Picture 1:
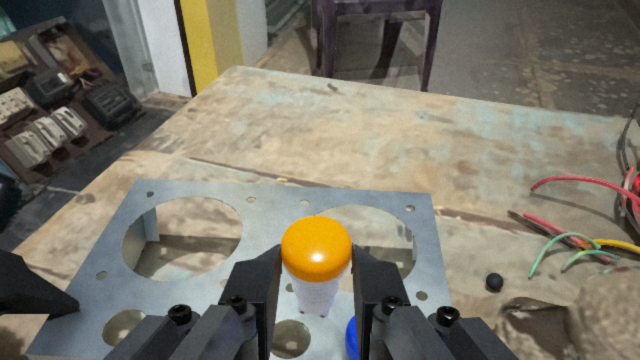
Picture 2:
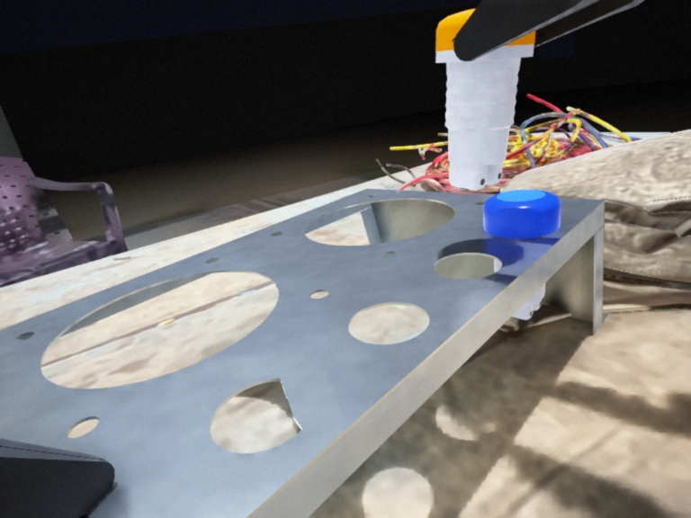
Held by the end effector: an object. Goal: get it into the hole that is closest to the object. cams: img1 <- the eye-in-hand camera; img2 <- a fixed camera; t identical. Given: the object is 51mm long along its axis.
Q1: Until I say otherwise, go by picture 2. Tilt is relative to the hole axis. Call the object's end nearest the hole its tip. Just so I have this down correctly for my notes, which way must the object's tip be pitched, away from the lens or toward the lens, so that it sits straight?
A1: Toward

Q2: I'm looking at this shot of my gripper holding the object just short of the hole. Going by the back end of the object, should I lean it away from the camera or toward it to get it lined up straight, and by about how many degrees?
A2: Away from the camera, 2°

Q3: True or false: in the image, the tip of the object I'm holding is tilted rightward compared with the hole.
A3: False

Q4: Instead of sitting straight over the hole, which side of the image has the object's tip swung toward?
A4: Left

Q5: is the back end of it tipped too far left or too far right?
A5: right

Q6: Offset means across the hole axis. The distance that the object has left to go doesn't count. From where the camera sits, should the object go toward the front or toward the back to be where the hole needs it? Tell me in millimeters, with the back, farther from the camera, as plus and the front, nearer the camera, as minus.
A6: -12 mm

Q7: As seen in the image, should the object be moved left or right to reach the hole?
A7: Left

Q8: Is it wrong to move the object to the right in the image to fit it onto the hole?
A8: Yes
